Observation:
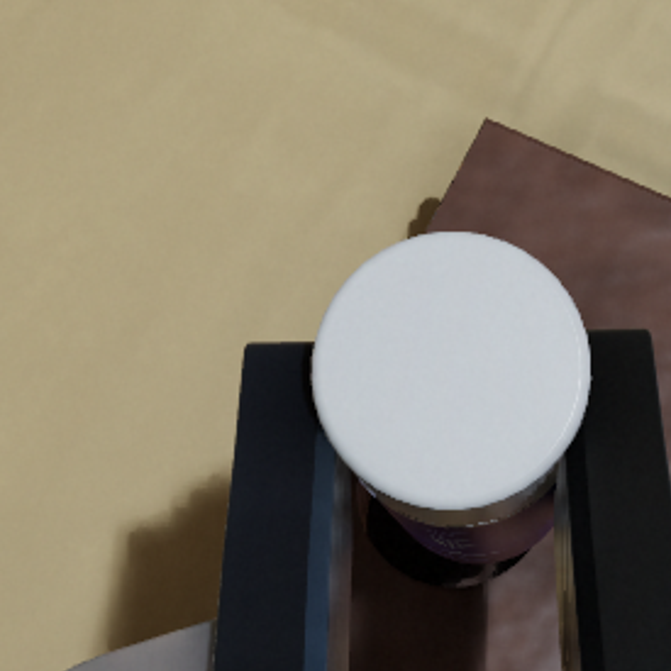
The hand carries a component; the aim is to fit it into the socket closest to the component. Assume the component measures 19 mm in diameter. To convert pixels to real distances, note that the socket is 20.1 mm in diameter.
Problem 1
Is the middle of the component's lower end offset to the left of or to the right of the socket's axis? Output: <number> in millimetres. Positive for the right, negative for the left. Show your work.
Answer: Lower end at (478,468), socket at (453,488)
Gap along the axis ≈ 5.4 mm
Pushed straight in, it lands at (479,481)
Its miss has a component of 25.4 px to the right
Scale that way ≈ 9.62 px/mm
Offset = 25.4 / 9.62 = 2.6 mm
Final answer: 2.6
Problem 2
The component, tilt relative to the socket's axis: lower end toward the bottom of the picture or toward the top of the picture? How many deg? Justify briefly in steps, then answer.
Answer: Lower end at (478,468)
50 mm back along its center line: (460,401)
If it were straight, that would be at (472,299)
The difference has a component of 98.6 px toward the bottom of the picture
At about 12.57 px/mm, that's 98.6 / 12.57 = 7.8 mm
Its rear end leans asin(7.8 / 50) = 9° that way, so its lower end points toward the top of the picture
Final answer: Up, 9 deg
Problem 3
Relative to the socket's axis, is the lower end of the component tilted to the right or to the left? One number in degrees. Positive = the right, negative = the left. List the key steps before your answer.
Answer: Lower end at (478,468)
50 mm back along its center line: (460,401)
If it were straight, that would be at (472,299)
The difference has a component of 11.8 px to the left
At about 13.13 px/mm, that's 11.8 / 13.13 = 0.9 mm
Its rear end leans asin(0.9 / 50) = 1° that way, so its lower end points to the right
Final answer: 1
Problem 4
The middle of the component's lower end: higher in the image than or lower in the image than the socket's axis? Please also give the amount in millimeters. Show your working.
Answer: Lower end at (478,468), socket at (453,488)
Gap along the axis ≈ 5.4 mm
Pushed straight in, it lands at (479,481)
Its miss has a component of 7.4 px toward the top of the picture
Scale that way ≈ 9.53 px/mm
Offset = 7.4 / 9.53 = 0.8 mm
Final answer: Higher, 0.8 mm
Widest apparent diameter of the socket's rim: 194 px
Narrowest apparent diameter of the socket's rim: 190 px
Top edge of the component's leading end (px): (479,374)
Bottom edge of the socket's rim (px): (452,587)
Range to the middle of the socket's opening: 19.5 cm
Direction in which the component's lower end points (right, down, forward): [0.02, 0.29, 0.96]
